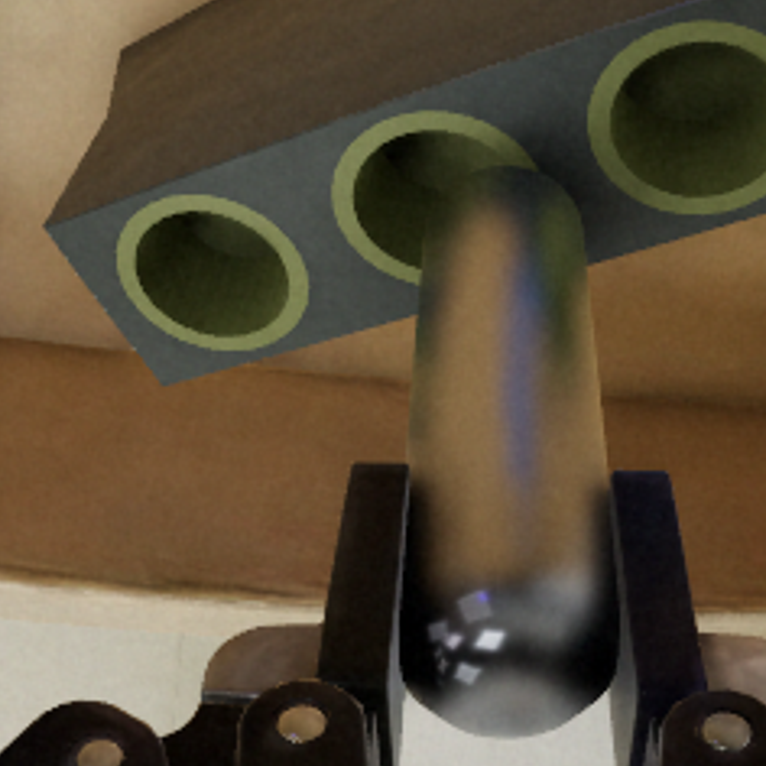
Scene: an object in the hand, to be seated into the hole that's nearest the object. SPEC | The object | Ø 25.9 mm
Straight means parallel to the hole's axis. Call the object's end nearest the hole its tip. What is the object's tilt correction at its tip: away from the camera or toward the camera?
The tip needs 4° toward the camera.
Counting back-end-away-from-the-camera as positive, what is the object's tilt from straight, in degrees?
-4 degrees
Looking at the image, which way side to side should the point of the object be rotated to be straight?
Right
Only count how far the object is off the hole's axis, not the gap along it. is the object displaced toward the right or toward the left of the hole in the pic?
toward the right
